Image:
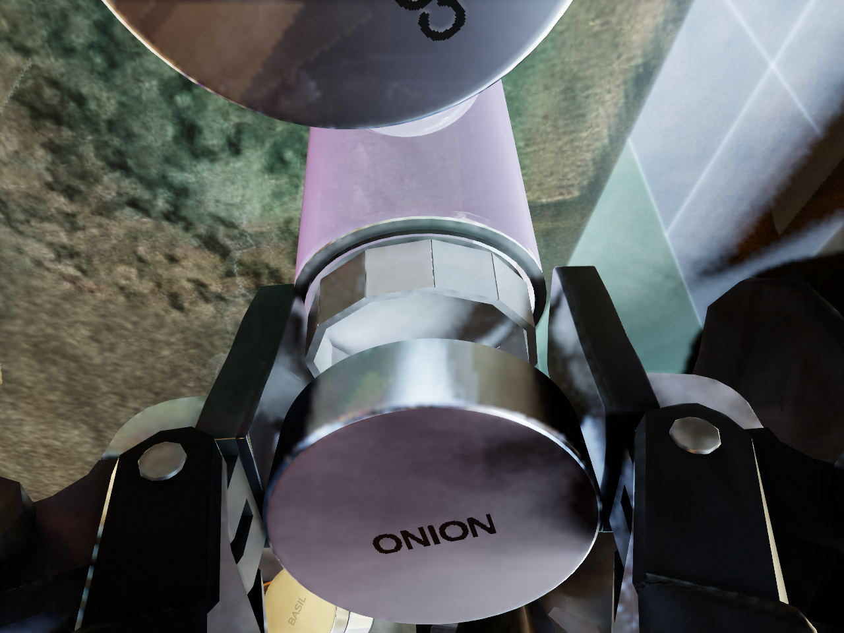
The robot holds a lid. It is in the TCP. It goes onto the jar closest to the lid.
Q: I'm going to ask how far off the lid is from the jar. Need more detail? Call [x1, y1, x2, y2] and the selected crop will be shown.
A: [200, 70, 670, 540]
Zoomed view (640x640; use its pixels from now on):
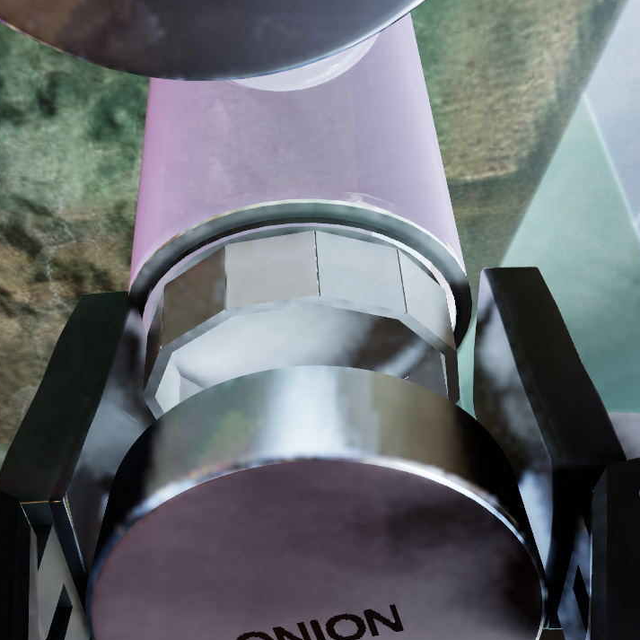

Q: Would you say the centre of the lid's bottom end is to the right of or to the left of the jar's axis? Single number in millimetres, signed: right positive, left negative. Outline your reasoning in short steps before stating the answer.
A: Leading end at [314, 530], jar at [303, 397]
Gap along the axis ≈ 17.1 mm
Pushed straight on, it lands at [306, 395]
Its miss has a component of 3.3 px right
Scale that way ≈ 8.46 px/mm
Offset = 3.3 / 8.46 = 0.4 mm
Answer: 0.4

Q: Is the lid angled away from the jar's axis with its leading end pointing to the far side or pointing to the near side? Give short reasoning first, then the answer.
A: If it were straight, the lid would be seen about 65° from end-on
It's seen about 46° from end-on
Its back end leans 65 - 46 = 19° to the near side, so its leading end points to the far side
Answer: Far side

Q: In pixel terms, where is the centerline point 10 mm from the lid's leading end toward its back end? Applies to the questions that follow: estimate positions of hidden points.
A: [316, 607]

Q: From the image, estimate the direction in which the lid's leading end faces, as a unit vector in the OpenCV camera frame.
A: [-0.01, -0.55, 0.83]

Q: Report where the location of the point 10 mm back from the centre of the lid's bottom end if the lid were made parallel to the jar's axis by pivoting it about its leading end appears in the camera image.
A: [319, 624]
